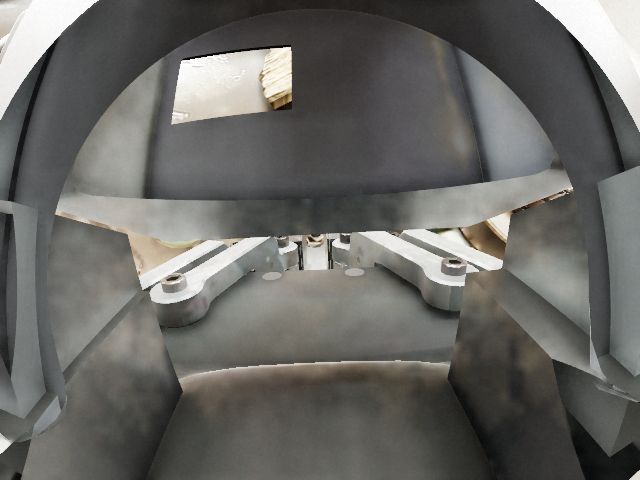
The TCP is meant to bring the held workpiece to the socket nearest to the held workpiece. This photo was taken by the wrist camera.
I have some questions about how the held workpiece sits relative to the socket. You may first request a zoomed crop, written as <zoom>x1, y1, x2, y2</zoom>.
<zoom>260, 210, 360, 310</zoom>
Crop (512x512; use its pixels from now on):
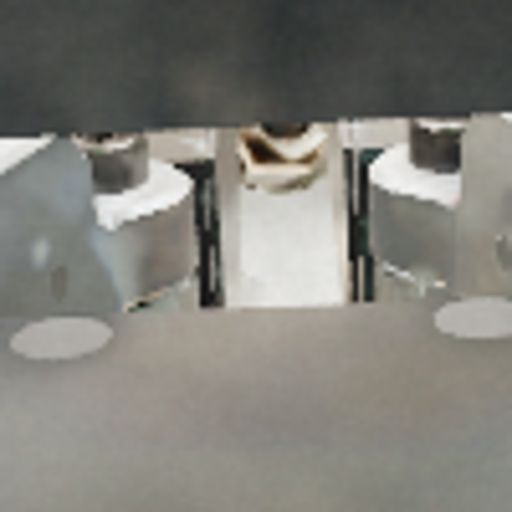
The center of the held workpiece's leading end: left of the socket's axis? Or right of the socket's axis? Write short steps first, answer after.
Lower end at [278, 127], socket at [296, 215]
Gap along the axis ≈ 20.6 mm
Pushed straight in, it lands at [259, 201]
Its miss has a component of 39.8 px left
Scale that way ≈ 8.54 px/mm
Offset = 39.8 / 8.54 = 4.7 mm
Final answer: Left
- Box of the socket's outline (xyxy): [216, 143, 375, 291]
